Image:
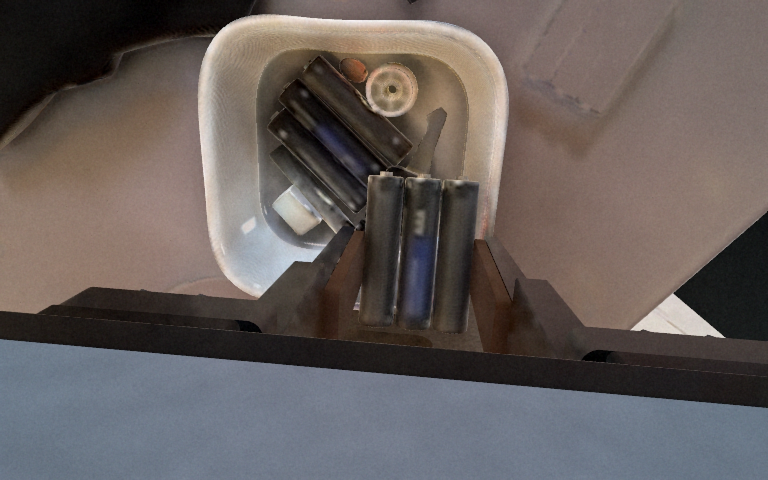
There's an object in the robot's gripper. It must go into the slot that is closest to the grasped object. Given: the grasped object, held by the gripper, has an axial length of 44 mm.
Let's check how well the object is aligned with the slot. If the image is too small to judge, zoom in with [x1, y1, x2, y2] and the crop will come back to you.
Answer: [260, 110, 570, 420]
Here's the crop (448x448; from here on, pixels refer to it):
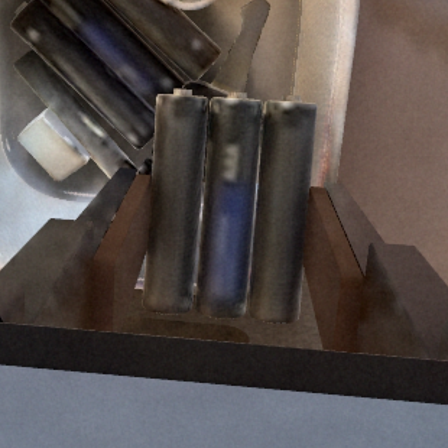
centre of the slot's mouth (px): x=174, y=333
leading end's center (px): x=219, y=313
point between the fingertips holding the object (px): x=227, y=215
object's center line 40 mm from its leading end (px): x=235, y=114
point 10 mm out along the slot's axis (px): x=176, y=293
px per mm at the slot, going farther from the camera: 2.5
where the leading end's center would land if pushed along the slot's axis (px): x=216, y=360
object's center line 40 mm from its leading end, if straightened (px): x=235, y=122
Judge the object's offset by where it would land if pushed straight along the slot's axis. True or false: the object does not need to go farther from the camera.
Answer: False
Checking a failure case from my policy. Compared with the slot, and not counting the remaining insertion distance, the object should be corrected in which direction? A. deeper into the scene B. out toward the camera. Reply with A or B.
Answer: A
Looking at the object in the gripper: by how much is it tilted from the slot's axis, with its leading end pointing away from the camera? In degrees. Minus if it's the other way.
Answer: -14
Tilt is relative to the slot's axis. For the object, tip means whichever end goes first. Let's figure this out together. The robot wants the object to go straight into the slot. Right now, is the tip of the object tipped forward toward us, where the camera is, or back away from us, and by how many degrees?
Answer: Forward toward us, 14 degrees.
